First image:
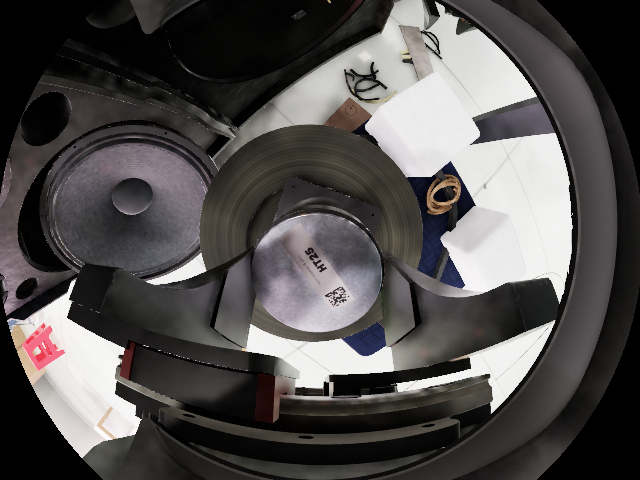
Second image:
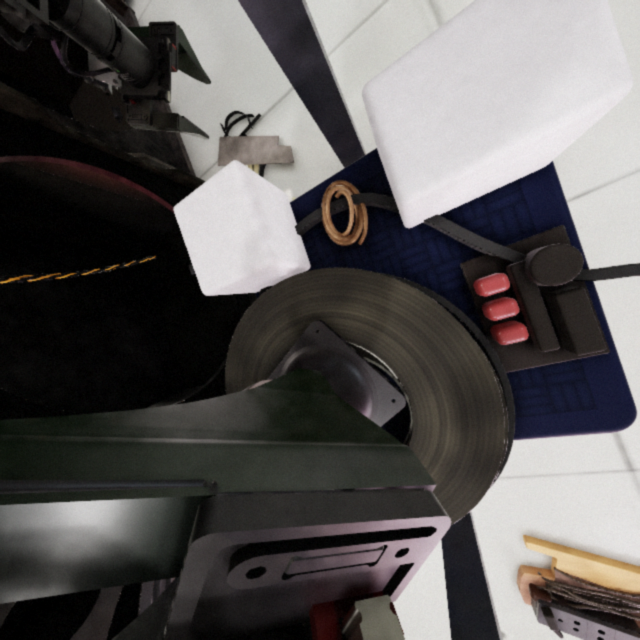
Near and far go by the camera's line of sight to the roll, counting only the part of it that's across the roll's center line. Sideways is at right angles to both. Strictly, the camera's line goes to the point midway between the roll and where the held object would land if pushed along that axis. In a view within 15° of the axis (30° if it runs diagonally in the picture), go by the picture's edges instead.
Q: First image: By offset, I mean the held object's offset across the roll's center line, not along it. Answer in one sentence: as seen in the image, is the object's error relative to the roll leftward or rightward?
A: Its error is rightward.
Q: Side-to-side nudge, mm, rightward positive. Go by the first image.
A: -10 mm
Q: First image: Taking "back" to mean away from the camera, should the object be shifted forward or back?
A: back
